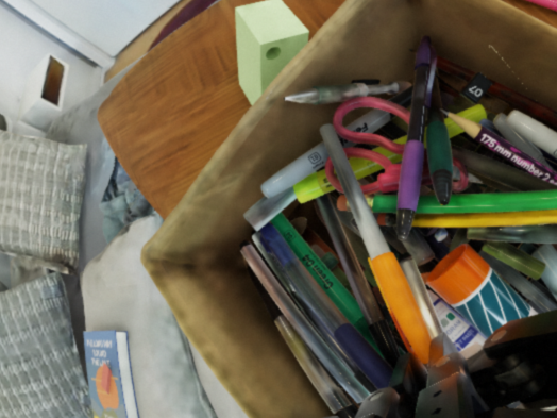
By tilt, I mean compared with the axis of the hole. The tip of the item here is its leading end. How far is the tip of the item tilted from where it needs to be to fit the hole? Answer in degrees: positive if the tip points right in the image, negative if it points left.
+12°
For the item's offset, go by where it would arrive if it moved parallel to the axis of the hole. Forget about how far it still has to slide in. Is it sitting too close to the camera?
No
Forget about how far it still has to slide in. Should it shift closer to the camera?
Yes
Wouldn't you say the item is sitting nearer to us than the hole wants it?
No
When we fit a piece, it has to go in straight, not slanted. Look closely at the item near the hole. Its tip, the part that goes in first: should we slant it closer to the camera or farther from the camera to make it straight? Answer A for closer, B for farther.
A
